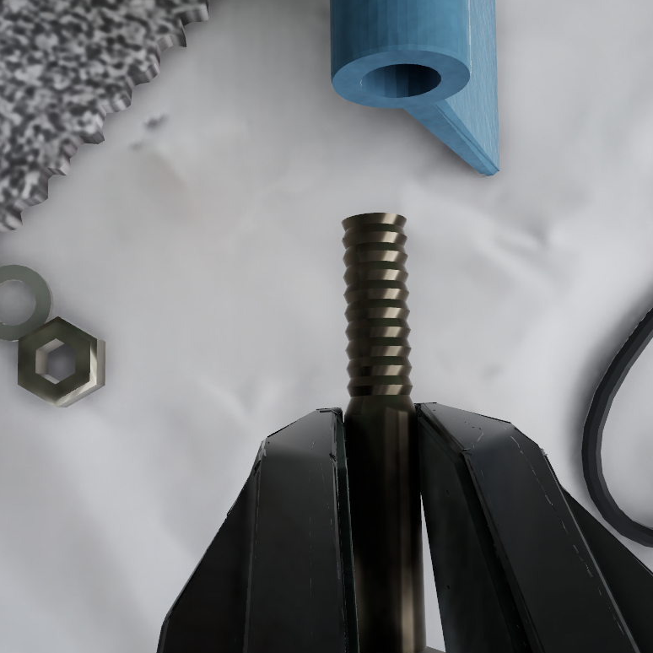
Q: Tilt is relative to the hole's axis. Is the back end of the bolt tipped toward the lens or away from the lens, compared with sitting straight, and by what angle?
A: Toward the lens, 2°
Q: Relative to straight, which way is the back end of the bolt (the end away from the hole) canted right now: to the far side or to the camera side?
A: Camera side
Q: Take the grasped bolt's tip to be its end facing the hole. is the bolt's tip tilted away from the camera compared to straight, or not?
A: yes
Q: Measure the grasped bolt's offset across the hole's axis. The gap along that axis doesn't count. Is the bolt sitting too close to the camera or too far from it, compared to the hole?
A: Too far
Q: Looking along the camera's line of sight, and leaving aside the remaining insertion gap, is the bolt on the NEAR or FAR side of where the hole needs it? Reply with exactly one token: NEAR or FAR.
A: FAR
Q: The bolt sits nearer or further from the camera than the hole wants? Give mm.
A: Further, 2.6 mm.
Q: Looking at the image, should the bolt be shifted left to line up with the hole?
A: No
